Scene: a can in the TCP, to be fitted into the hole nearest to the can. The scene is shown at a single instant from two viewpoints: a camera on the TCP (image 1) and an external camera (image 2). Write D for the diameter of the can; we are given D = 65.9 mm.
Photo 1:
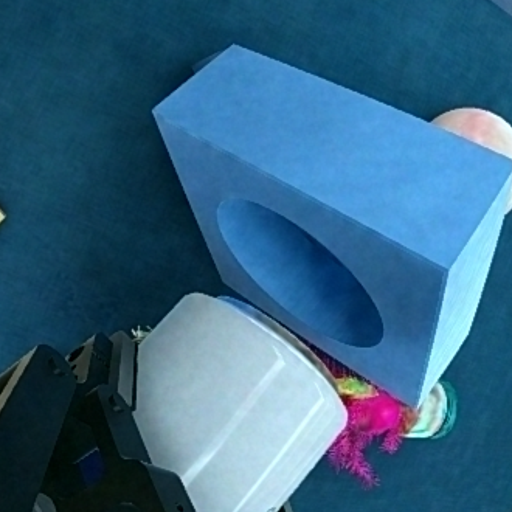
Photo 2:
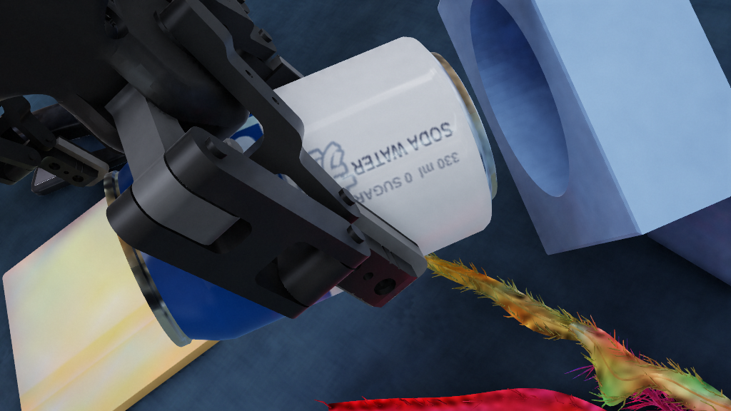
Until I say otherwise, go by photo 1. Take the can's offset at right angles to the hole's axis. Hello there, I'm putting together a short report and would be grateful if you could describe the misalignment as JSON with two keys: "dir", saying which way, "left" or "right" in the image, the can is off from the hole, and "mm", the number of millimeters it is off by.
{"dir": "right", "mm": 10.4}

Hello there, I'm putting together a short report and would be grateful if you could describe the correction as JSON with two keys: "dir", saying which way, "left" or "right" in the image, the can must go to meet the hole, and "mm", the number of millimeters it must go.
{"dir": "left", "mm": 10.4}

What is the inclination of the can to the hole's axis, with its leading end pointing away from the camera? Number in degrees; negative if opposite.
0

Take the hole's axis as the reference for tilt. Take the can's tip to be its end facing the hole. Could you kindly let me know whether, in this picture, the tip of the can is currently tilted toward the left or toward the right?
The tip is tilted toward the left.

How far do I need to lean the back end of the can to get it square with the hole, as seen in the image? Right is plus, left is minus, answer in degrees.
-2°
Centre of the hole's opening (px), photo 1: [295, 278]
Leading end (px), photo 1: [277, 346]
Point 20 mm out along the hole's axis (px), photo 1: [257, 320]
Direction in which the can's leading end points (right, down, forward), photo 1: [0.63, -0.64, 0.44]
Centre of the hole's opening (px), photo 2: [516, 97]
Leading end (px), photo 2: [462, 125]
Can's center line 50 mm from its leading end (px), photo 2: [318, 187]
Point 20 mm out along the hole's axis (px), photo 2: [461, 120]
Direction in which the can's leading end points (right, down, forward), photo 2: [0.91, -0.39, 0.10]
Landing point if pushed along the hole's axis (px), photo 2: [526, 98]
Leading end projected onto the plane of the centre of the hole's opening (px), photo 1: [319, 297]
